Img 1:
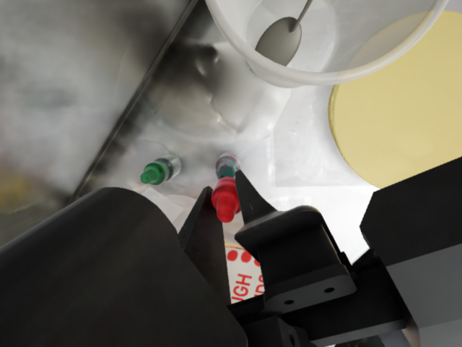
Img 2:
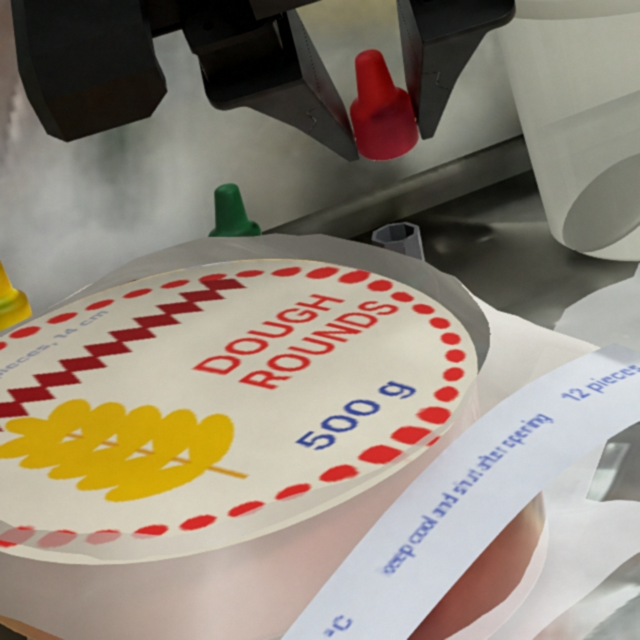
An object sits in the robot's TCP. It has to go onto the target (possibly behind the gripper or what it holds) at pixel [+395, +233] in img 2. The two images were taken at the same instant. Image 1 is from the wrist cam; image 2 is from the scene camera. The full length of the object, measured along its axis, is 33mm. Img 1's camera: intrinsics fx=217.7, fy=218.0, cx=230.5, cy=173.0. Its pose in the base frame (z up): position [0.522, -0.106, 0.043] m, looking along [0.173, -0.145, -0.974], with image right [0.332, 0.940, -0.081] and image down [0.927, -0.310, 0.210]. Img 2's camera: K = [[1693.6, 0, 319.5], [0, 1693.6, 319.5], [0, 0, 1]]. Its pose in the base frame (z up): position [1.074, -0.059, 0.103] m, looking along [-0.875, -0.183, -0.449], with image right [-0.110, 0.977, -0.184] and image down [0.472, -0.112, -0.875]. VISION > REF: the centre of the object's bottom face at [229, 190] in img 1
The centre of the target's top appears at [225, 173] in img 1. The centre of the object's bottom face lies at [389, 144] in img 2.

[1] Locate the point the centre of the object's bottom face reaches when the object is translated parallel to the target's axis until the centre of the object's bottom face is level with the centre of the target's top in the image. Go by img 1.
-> [233, 178]
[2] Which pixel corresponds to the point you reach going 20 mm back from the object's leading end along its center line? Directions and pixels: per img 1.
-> [226, 204]
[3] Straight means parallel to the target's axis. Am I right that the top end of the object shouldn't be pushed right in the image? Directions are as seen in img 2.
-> No
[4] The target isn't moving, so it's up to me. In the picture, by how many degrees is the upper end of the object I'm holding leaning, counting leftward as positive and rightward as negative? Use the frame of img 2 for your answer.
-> 5.0°
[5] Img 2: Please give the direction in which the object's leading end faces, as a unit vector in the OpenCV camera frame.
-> [0.26, 0.79, 0.56]
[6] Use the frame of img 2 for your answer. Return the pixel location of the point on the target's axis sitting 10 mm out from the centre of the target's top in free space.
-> [390, 206]
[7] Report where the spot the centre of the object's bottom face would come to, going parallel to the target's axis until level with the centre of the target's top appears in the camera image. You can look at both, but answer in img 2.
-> [406, 239]
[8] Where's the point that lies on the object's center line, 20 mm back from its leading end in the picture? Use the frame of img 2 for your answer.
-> [374, 92]
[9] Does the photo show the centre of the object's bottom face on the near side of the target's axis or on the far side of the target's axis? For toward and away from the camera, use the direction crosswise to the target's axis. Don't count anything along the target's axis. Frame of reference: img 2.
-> near side
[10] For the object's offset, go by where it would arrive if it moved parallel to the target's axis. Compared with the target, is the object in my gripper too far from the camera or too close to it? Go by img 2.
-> It's too close to the camera.
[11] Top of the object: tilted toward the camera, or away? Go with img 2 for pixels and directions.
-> Toward
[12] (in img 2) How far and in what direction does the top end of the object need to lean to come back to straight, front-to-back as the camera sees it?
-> 7.6° away from the camera
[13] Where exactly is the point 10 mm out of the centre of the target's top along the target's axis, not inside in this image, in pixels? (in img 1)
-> [224, 175]
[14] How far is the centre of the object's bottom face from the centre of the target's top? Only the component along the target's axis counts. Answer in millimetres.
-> 34.7 mm
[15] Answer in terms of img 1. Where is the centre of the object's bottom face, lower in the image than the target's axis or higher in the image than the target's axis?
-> lower
